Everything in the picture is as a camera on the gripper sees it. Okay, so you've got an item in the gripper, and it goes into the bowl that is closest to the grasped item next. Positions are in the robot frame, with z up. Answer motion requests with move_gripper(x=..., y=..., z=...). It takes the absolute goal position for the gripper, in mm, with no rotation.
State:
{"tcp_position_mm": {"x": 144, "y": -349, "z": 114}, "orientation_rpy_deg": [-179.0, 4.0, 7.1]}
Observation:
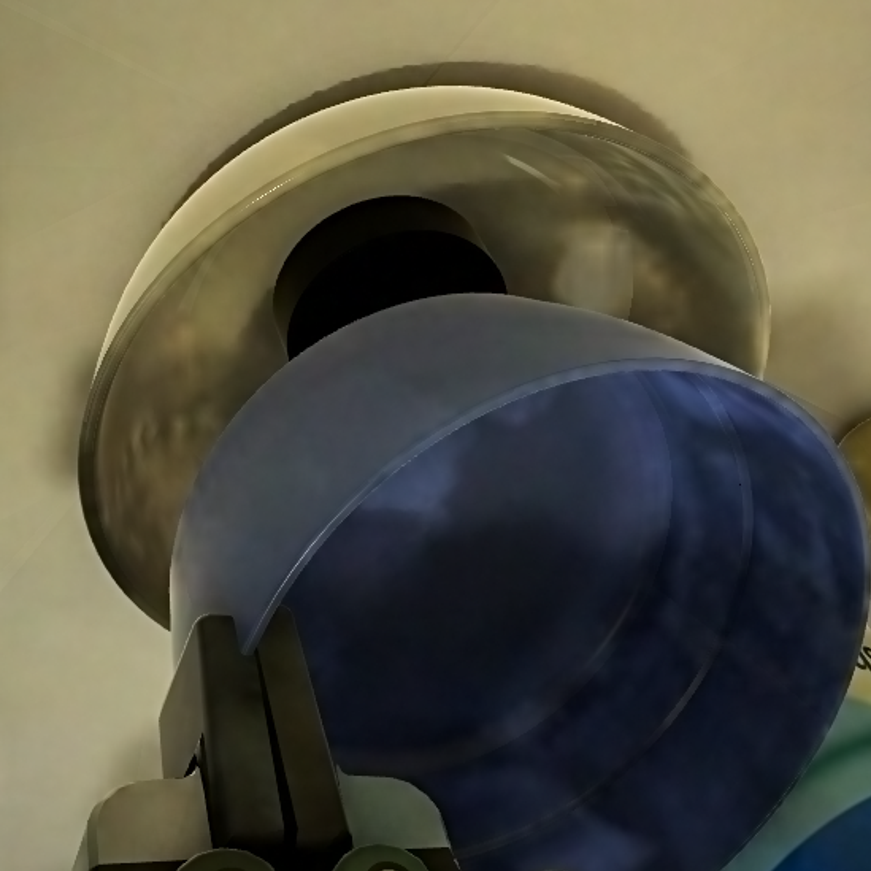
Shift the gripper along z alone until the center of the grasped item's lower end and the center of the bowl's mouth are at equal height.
move_gripper(x=144, y=-349, z=86)
